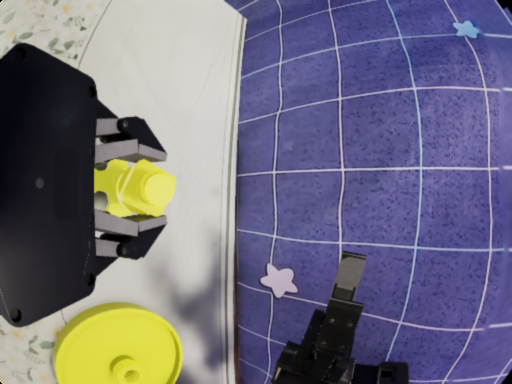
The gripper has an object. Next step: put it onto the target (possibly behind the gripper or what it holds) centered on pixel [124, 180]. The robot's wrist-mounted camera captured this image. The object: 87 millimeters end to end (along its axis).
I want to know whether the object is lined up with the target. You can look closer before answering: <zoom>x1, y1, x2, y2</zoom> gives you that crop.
<zoom>100, 120, 210, 230</zoom>
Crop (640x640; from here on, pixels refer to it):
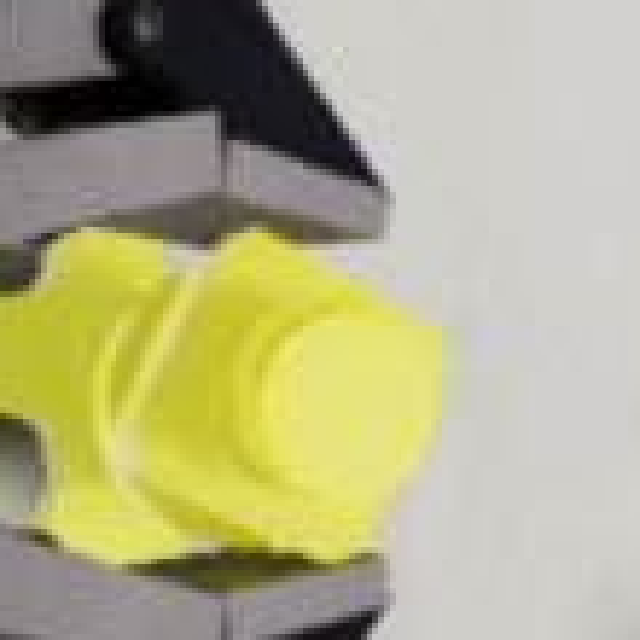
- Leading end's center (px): [212, 403]
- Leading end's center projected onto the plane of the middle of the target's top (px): [146, 406]
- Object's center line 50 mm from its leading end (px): [269, 399]
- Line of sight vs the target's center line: 21°

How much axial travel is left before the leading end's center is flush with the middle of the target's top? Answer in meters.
Can't tell exactly from this far: about 0.0220 to 0.0480 m. A closer look would help.

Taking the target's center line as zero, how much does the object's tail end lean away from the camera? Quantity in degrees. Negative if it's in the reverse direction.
-15
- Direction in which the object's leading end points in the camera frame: [-0.64, 0.00, 0.77]
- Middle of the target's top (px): [144, 350]
